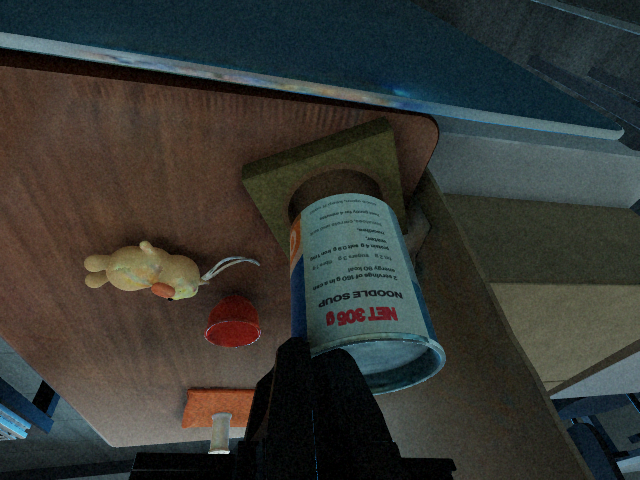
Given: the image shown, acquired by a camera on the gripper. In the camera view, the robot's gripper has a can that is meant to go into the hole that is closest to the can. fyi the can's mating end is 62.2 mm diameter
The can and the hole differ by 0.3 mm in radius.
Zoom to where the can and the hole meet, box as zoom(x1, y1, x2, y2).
zoom(210, 70, 570, 430)
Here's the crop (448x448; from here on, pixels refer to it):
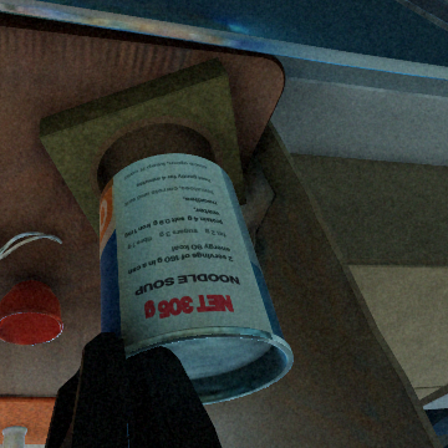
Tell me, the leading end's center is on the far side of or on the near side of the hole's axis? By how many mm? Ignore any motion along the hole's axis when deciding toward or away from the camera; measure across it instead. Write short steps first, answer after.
Leading end at (166, 205), hole at (157, 174)
Gap along the axis ≈ 28.6 mm
Pushed straight in, it lands at (156, 166)
Its miss has a component of 8.3 px to the near side
Scale that way ≈ 1.46 px/mm
Offset = 8.3 / 1.46 = 5.7 mm
Answer: 5.7 mm to the near side
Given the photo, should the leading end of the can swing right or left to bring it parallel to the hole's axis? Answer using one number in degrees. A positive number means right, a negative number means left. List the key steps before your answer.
Leading end at (166, 205)
50 mm back along its center line: (182, 300)
If it were straight, that would be at (189, 297)
The difference has a component of 7.6 px left
At about 2.65 px/mm, that's 7.6 / 2.65 = 2.9 mm
Its tail end leans asin(2.9 / 50) = 3° that way, so its leading end points right
Answer: -3
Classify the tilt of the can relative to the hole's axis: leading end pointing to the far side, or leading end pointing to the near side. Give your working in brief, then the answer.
If it were straight, the can would be seen about 46° from end-on
It's seen about 48° from end-on
Its tail end leans 48 - 46 = 2° to the far side, so its leading end points to the near side
Answer: near side
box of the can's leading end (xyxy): [99, 152, 233, 245]
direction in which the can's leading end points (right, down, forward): [-0.07, -0.74, 0.67]
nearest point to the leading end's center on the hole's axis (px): (166, 213)
